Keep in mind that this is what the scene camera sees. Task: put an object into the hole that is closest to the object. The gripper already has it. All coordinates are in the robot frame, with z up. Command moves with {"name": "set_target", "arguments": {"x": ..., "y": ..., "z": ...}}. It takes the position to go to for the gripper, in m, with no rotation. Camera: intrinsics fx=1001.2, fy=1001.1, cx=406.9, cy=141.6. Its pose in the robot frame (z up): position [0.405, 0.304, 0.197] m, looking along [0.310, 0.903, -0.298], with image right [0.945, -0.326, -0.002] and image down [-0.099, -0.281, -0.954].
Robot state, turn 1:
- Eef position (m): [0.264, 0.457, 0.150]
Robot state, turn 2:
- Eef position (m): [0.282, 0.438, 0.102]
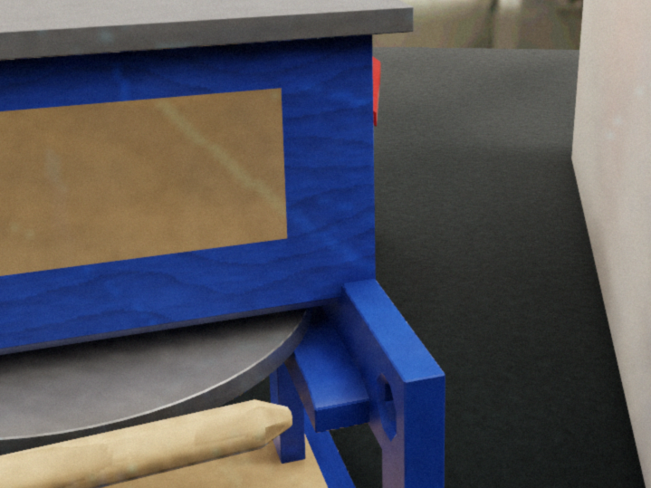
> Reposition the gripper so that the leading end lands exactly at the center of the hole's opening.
{"name": "set_target", "arguments": {"x": 0.301, "y": 0.440, "z": 0.099}}
